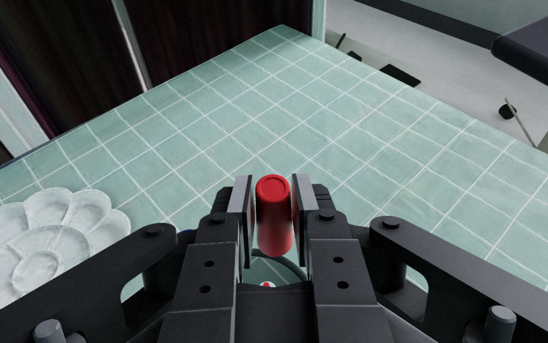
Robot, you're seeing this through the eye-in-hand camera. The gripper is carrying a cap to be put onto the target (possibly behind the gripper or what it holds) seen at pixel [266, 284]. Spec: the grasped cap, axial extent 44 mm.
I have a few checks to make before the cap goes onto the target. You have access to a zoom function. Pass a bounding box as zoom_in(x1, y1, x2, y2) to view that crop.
zoom_in(220, 180, 340, 300)
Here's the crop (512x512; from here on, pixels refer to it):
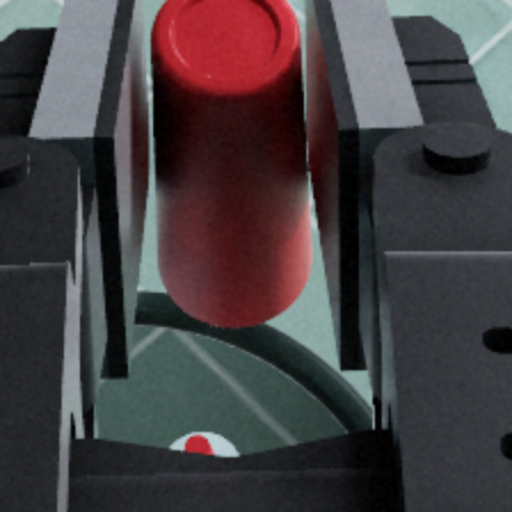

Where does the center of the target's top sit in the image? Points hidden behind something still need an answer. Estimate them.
(197, 446)

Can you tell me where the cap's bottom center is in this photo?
(234, 256)

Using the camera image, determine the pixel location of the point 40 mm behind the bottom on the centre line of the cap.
(226, 57)

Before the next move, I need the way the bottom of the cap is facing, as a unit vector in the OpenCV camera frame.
[0.02, 0.60, 0.80]

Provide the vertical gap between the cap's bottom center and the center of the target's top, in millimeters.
23.9 mm

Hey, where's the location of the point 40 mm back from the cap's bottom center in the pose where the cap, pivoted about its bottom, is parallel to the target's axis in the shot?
(214, 33)

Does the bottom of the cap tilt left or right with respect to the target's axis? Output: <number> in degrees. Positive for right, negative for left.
-1

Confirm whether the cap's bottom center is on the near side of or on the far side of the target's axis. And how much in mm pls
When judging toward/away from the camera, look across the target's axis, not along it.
Far side, 10.7 mm

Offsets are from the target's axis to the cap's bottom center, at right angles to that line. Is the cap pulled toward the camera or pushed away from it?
pushed

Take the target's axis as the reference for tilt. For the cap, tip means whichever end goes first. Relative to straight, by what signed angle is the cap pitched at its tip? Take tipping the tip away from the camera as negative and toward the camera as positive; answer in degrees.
-4°

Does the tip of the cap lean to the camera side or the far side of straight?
It leans to the far side, by 4°.
